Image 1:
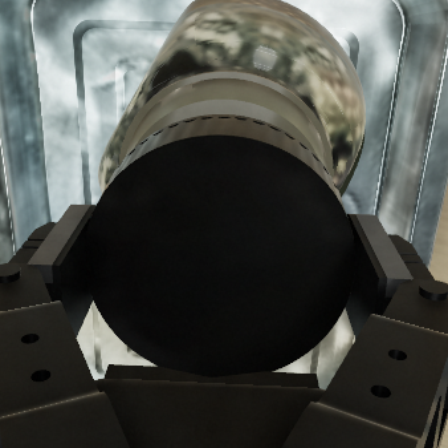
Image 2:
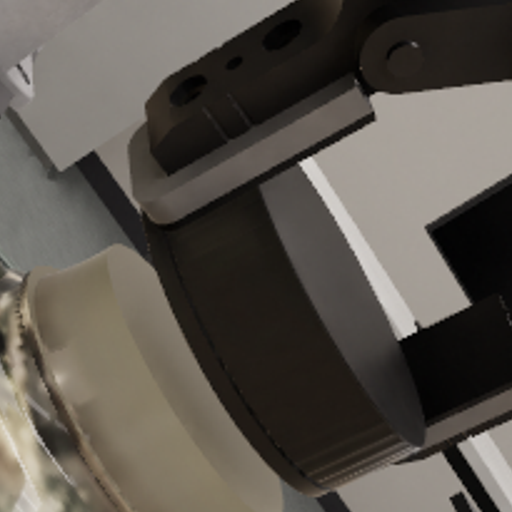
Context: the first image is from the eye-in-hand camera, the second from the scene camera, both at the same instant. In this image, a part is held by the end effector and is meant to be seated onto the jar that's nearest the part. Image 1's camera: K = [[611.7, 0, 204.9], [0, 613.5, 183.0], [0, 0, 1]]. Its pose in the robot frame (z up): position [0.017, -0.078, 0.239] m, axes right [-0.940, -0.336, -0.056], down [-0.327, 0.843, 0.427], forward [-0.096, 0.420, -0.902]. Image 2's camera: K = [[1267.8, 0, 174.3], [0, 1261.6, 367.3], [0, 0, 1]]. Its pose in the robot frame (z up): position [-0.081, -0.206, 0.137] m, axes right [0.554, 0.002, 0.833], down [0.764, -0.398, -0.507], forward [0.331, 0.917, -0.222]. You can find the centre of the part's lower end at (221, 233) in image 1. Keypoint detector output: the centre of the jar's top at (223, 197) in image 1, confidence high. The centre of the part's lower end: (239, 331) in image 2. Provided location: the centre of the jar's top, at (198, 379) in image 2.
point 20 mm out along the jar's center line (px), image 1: (220, 234)
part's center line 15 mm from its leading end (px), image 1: (219, 259)
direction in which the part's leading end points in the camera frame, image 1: [0.05, -0.33, 0.94]
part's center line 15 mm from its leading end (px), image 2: (315, 291)
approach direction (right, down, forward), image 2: [-0.83, 0.51, 0.22]
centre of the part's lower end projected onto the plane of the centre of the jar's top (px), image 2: (193, 359)
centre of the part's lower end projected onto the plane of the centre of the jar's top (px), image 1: (222, 215)

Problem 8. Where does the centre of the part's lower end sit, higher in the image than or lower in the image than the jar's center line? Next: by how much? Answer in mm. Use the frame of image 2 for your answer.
higher, 3 mm

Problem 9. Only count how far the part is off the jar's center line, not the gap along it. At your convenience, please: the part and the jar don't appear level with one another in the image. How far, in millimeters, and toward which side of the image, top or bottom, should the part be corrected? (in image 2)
Toward the bottom, 3 mm

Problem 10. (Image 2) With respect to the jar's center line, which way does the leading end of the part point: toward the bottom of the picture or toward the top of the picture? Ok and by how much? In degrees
up, 3.5 degrees

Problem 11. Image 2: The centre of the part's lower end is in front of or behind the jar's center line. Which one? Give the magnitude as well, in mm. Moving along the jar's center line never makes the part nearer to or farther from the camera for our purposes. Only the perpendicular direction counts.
behind, 4 mm

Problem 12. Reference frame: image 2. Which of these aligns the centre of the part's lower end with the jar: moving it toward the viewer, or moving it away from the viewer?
toward

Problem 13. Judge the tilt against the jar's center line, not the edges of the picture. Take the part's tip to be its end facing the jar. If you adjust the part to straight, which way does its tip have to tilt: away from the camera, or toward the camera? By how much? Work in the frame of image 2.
Toward the camera, 4.9 degrees
